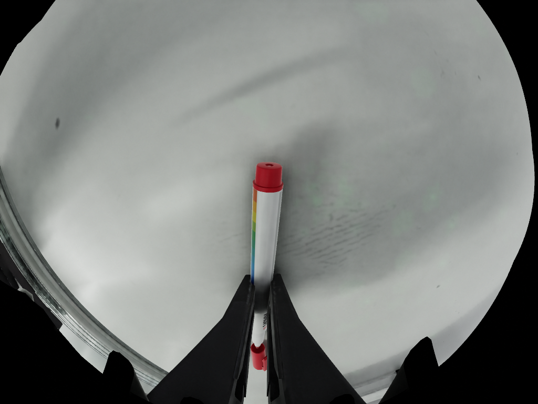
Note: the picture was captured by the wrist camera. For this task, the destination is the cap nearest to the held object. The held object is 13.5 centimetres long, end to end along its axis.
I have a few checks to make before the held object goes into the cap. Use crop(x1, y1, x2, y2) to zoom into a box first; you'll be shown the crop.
crop(210, 280, 310, 380)
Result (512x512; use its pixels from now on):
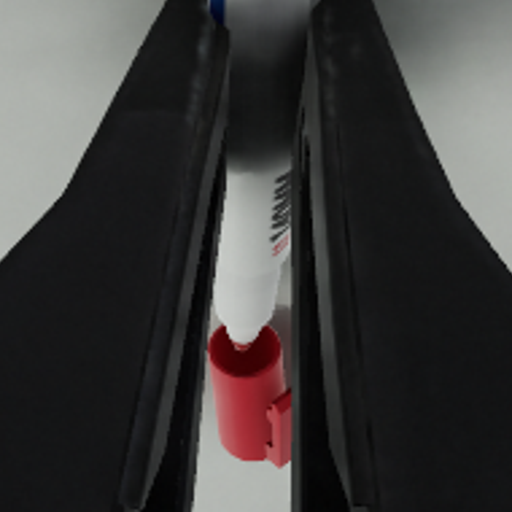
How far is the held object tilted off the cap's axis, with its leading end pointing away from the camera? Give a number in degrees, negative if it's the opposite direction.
2
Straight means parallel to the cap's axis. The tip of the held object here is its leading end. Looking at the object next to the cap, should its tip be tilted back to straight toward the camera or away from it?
Its tip should be tilted back toward the camera.
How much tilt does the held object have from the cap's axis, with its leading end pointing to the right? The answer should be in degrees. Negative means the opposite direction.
-3
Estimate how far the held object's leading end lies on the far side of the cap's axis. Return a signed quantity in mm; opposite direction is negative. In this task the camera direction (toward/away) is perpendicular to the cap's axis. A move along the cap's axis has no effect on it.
-0.3
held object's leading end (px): (242,347)
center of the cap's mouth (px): (244,347)
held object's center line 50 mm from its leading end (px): (251,181)
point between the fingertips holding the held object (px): (261,21)
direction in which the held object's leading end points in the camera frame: [-0.06, 0.89, 0.45]
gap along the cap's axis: 0.9 mm
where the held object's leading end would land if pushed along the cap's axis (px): (242,349)
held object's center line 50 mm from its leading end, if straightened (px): (223,168)
